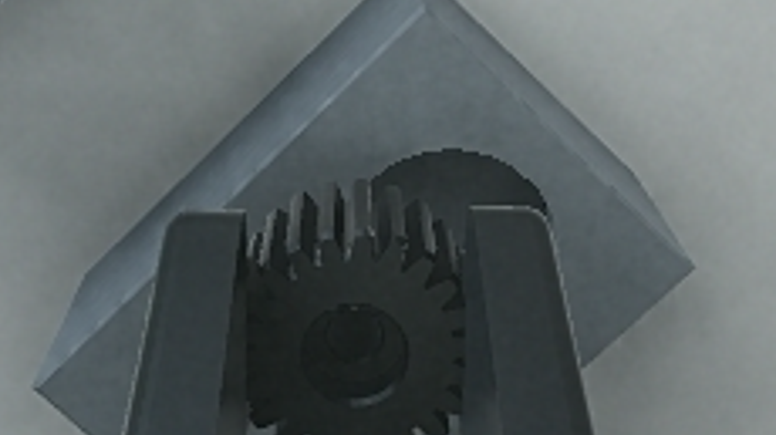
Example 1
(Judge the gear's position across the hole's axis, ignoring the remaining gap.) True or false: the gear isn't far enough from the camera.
True

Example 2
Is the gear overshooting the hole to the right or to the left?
left

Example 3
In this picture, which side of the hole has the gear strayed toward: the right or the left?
It has strayed toward the left.

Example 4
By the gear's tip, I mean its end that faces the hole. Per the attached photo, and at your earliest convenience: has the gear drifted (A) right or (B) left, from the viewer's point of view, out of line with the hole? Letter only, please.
B
